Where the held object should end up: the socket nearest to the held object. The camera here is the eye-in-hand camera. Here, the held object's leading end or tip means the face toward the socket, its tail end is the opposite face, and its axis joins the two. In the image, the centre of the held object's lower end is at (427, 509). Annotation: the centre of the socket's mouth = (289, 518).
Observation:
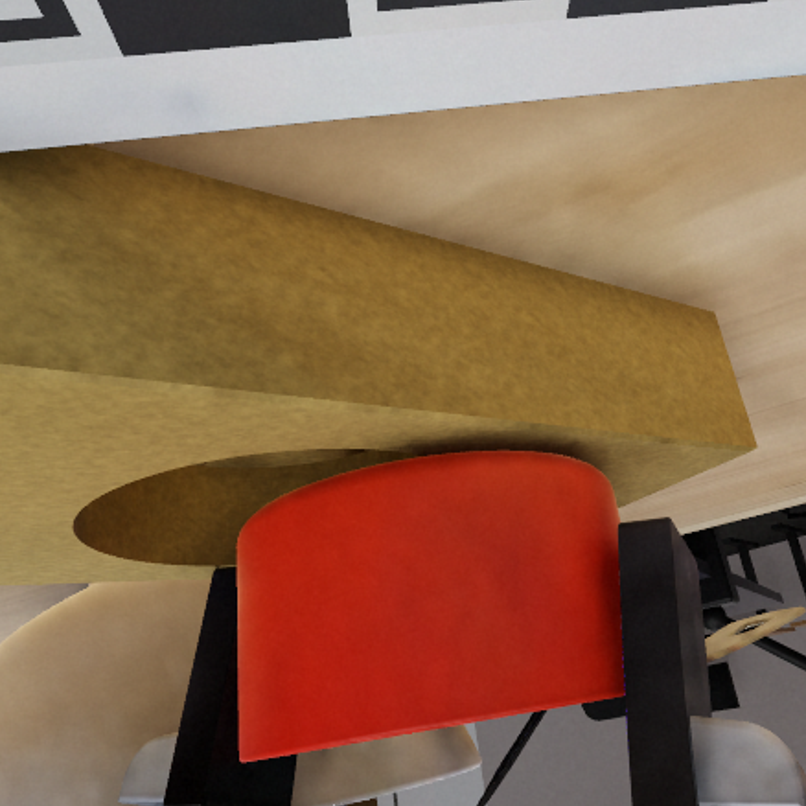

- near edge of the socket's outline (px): (262, 453)
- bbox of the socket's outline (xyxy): [74, 449, 477, 565]
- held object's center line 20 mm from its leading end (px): (444, 631)
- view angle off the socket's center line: 74°
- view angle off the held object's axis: 75°
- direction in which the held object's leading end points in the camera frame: [-0.16, -0.91, 0.38]
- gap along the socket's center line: 0.0020 m
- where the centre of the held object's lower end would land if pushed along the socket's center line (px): (426, 497)
